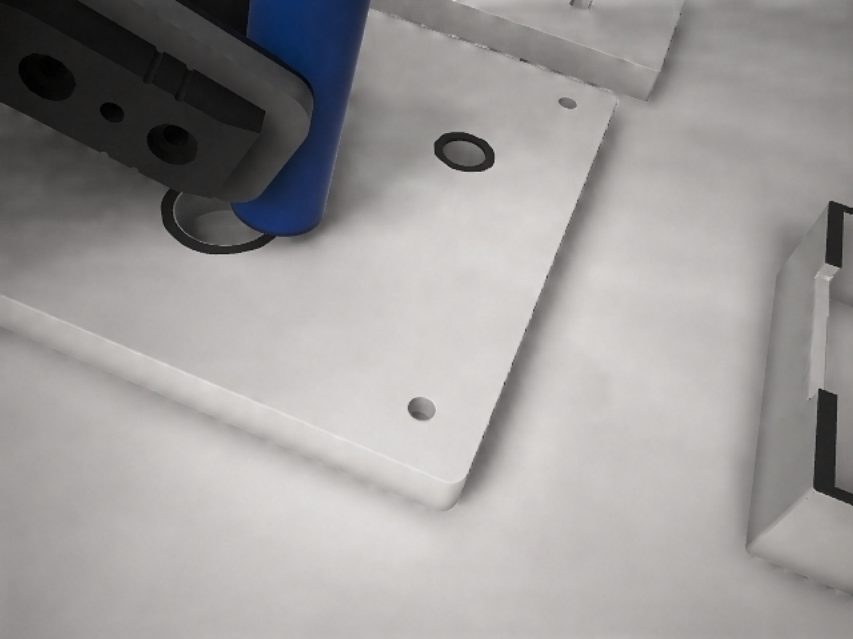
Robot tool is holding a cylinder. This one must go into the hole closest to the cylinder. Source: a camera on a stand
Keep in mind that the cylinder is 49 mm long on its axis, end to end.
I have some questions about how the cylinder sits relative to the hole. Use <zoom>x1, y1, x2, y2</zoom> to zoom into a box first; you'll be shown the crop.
<zoom>20, 0, 420, 400</zoom>
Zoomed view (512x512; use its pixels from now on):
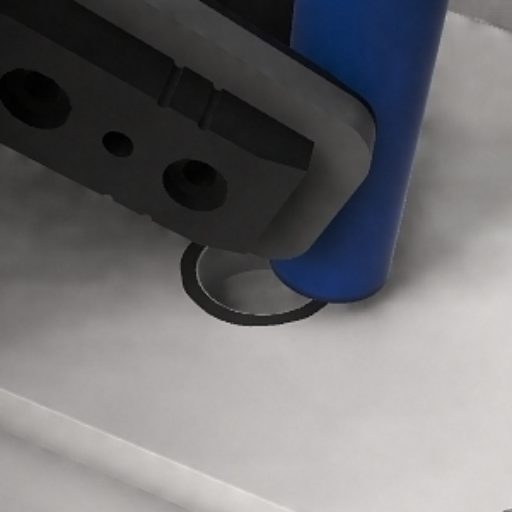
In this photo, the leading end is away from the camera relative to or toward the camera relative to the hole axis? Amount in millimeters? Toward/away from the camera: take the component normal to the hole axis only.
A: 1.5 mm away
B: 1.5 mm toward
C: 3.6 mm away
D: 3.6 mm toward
B
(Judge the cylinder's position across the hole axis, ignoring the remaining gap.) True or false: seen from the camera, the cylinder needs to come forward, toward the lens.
False
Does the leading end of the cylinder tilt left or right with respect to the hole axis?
Left
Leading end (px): [329, 263]
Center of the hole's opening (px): [263, 268]
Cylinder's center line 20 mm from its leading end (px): [349, 140]
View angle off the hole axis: 47°
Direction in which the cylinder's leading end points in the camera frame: [-0.25, 0.63, 0.73]
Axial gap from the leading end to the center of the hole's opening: 2.6 mm
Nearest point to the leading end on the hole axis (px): [262, 254]
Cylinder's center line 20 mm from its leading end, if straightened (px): [332, 139]
